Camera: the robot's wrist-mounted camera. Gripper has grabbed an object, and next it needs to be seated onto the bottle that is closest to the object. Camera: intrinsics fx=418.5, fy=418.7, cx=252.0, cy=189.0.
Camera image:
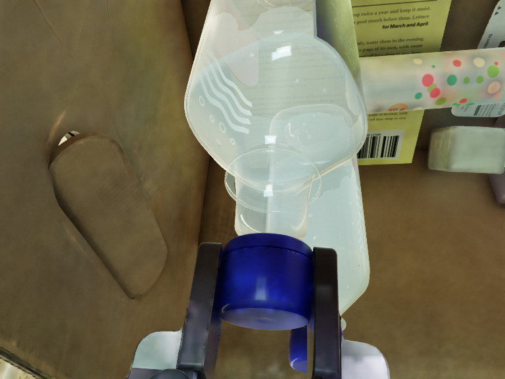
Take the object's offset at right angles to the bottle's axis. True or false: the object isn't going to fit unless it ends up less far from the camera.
True
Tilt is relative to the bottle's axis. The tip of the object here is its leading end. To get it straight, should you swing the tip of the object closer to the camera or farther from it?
farther
